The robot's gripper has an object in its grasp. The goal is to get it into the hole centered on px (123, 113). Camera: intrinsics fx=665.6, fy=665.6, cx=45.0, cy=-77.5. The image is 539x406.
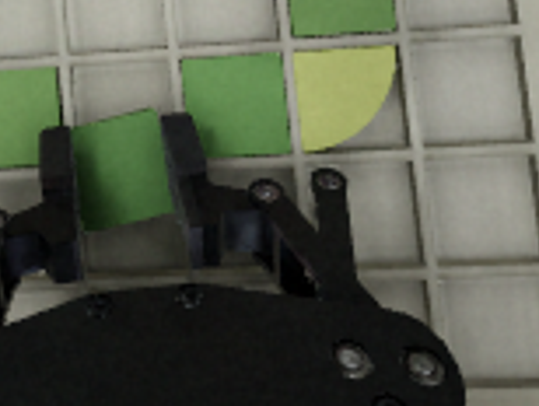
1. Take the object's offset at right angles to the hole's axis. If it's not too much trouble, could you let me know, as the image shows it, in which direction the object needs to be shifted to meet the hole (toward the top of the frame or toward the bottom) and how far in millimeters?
Toward the top of the frame, 13 mm
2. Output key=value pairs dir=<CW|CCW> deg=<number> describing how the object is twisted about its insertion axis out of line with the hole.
dir=CCW deg=10
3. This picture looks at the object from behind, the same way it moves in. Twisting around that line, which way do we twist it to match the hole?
Clockwise.
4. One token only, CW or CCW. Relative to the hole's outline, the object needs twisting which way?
CW
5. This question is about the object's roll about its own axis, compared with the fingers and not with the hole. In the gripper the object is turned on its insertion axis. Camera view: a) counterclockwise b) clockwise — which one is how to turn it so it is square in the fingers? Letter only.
b
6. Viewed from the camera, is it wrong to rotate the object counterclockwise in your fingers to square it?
Yes
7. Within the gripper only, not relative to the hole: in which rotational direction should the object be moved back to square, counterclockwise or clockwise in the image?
Clockwise
